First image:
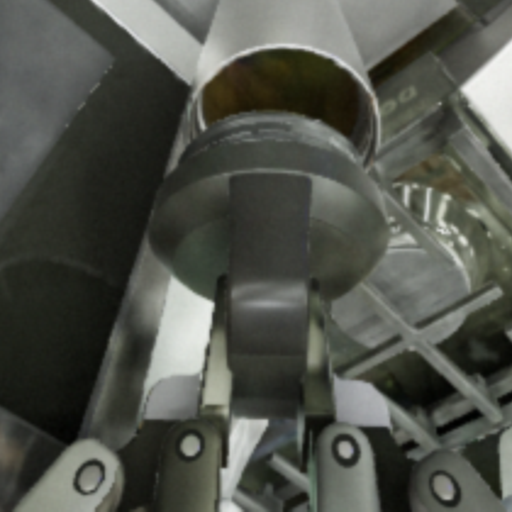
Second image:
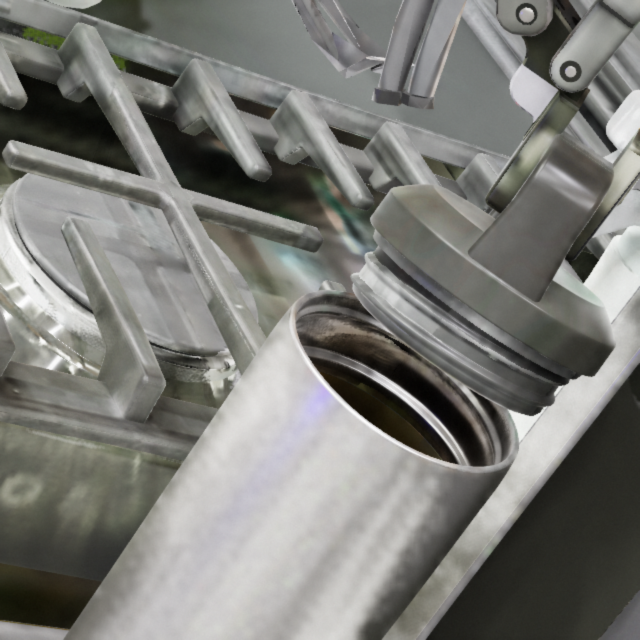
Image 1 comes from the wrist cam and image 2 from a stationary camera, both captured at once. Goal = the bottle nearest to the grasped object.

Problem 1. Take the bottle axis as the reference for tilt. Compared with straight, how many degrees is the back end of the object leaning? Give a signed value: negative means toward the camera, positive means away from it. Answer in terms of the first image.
+16°

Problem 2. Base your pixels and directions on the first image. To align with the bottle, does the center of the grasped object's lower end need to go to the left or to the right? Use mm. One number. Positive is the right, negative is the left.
4.6

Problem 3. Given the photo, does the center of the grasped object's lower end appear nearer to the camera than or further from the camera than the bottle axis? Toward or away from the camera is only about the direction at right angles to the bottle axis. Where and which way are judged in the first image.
Further

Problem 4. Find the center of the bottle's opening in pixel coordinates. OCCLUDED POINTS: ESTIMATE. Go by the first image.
[281, 135]

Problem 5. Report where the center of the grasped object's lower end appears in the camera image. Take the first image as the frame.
[269, 168]

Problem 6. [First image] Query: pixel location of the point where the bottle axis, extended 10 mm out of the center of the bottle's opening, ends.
[282, 151]

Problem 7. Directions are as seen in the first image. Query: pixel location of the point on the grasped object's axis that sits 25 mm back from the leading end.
[268, 233]

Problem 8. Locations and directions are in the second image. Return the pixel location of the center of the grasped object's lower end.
[441, 353]

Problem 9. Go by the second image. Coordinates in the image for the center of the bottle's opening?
[405, 378]

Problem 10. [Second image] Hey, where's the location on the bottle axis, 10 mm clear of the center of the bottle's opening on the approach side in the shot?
[425, 351]

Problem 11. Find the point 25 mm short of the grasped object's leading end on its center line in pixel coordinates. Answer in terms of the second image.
[494, 279]

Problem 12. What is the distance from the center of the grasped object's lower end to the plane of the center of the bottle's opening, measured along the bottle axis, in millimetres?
9.0

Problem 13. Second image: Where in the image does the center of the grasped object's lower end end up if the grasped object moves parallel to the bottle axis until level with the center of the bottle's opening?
[424, 377]

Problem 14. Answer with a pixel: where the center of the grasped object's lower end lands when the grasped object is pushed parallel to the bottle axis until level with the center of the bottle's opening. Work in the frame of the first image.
[269, 153]

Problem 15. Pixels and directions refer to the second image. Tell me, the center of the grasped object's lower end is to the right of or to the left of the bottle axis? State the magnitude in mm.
4.0 mm right

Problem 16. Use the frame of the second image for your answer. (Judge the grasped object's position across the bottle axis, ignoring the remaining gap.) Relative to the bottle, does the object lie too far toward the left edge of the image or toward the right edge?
It lies too far toward the right edge.
